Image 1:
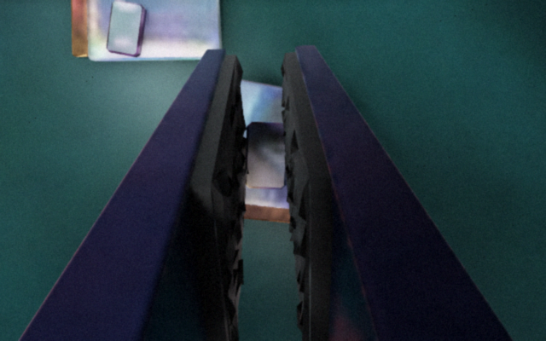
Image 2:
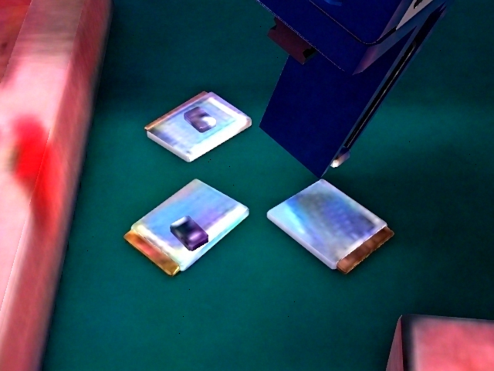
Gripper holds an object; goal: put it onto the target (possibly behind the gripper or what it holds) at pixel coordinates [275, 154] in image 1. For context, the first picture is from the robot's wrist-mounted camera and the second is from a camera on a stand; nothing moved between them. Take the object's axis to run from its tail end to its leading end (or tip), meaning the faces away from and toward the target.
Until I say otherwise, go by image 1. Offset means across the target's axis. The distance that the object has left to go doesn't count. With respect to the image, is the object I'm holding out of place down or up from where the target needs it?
up
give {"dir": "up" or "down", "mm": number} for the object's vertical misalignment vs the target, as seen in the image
{"dir": "up", "mm": 3.0}
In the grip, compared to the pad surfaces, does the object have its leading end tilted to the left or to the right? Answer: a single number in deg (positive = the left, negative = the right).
0
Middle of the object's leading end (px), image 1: [266, 154]
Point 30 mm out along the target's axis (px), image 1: [277, 167]
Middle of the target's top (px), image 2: [330, 219]
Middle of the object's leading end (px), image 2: [327, 152]
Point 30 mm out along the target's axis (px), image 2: [337, 157]
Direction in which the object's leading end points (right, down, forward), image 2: [0.00, 0.72, 0.70]
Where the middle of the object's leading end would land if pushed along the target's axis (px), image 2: [320, 218]
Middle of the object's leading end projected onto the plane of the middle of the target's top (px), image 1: [267, 143]
